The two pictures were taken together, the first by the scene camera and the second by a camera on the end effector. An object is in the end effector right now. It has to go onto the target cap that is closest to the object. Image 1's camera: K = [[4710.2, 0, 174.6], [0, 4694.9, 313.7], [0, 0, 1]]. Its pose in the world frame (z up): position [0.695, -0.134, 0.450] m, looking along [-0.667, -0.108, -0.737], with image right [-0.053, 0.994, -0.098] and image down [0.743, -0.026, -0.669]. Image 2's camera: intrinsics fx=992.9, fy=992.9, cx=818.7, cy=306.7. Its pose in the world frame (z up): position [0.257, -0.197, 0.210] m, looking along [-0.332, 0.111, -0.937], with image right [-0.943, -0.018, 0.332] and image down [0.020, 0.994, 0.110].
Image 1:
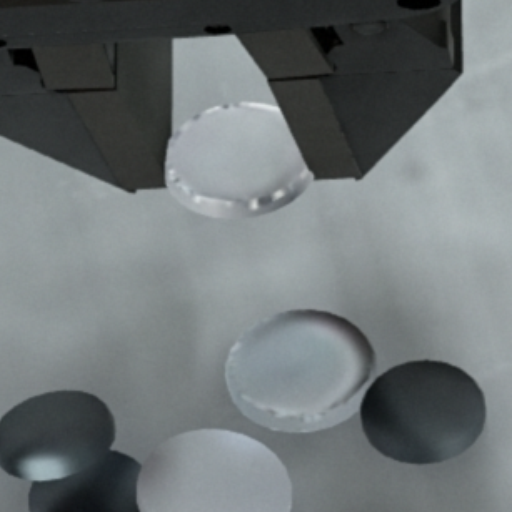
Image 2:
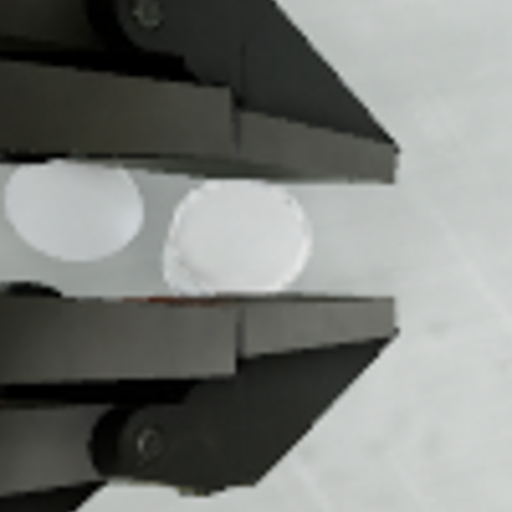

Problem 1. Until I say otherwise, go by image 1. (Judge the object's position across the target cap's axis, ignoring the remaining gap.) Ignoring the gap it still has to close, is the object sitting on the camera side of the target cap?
No

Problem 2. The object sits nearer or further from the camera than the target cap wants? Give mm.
Further, 9.5 mm.

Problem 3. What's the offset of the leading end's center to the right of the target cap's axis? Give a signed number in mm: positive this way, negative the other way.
-4.4

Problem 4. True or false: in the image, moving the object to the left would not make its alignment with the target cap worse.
False

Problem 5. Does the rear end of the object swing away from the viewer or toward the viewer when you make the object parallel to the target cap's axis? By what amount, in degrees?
4 deg toward

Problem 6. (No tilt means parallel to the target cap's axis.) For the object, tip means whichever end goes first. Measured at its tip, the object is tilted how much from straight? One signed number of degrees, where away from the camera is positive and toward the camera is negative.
-4°
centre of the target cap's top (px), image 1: (300, 361)
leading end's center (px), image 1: (240, 166)
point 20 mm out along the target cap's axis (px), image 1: (287, 255)
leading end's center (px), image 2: (244, 238)
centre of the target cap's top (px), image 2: (221, 262)
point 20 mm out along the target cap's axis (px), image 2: (193, 270)
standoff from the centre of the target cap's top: 26.9 mm
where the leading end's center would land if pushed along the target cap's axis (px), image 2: (275, 231)
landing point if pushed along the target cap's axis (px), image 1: (259, 311)

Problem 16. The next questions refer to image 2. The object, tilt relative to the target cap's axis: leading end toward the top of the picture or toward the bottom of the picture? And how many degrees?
1 deg down
